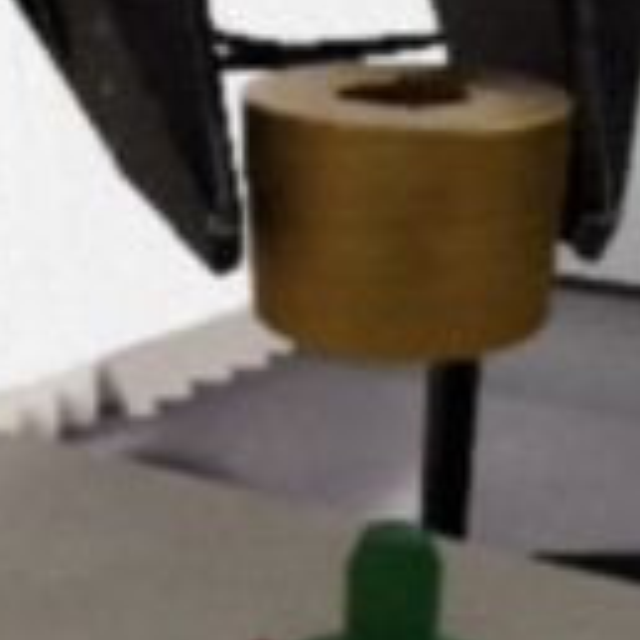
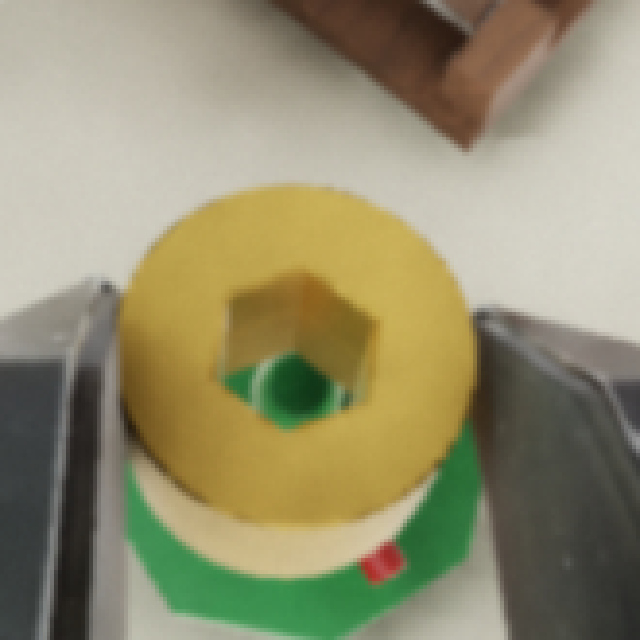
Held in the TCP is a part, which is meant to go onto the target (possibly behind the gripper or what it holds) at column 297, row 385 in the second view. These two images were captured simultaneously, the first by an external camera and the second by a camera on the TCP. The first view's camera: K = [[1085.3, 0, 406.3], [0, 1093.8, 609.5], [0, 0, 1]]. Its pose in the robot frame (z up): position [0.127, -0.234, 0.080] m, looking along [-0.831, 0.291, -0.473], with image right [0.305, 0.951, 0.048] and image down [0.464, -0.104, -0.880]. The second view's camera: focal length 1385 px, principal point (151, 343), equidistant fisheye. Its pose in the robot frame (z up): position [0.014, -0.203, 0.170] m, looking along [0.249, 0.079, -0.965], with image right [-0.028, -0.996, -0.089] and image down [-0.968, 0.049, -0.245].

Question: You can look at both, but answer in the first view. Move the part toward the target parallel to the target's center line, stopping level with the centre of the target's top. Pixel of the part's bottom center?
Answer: (392, 499)

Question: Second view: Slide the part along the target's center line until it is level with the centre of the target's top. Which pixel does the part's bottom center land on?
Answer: (282, 459)

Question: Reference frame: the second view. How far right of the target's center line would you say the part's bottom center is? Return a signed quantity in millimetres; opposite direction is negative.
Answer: -1.6

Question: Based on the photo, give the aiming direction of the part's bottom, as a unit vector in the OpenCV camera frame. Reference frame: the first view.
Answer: [-0.03, 0.81, 0.58]

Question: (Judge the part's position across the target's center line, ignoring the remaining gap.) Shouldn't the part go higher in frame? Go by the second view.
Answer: Yes

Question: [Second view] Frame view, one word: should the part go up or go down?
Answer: up

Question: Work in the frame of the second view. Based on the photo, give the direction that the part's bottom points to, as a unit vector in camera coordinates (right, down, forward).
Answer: [0.03, 0.36, 0.93]

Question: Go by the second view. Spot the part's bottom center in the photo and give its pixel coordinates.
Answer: (283, 422)

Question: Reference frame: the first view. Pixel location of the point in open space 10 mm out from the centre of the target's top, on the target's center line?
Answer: (401, 423)

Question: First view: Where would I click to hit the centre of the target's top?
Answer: (396, 531)

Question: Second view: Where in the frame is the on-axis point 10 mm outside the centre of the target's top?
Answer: (299, 360)

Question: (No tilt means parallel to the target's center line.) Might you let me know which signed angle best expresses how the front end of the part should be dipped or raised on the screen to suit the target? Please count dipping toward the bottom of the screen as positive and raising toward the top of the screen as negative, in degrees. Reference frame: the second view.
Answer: -7°

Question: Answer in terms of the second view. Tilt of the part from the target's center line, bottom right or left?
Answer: Left

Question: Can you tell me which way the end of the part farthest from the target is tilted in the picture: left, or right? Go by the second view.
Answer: Right

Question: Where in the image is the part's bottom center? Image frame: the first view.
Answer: (401, 304)
